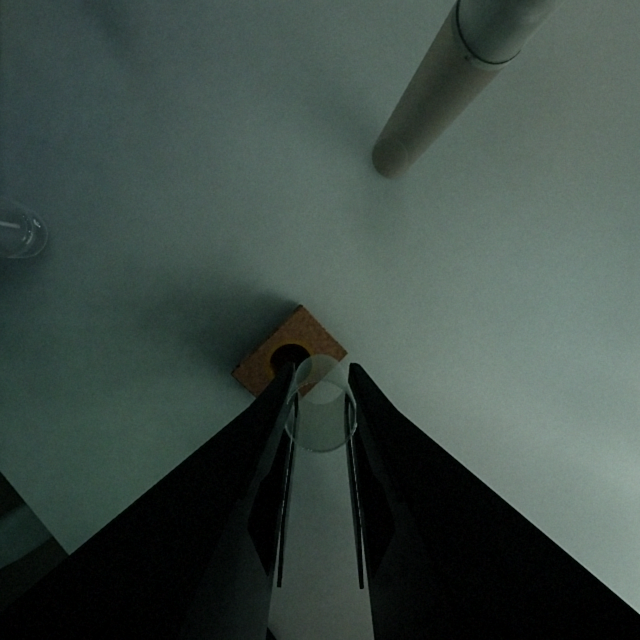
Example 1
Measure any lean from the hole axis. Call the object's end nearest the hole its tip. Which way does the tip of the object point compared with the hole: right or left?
Right
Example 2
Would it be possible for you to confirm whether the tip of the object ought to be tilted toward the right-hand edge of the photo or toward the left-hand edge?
It ought to be tilted toward the left-hand edge.
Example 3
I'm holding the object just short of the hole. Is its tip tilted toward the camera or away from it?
Away from the camera.
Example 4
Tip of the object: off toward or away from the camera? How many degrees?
Away, 5°
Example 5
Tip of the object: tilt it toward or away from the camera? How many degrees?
Toward, 5°
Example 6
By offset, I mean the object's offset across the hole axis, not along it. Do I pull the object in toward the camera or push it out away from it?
Pull it in toward the camera, 3.3 mm.
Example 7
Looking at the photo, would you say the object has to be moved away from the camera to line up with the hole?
No
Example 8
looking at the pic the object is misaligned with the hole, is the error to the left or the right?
to the right
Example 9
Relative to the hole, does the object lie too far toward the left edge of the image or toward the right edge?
It lies too far toward the right edge.
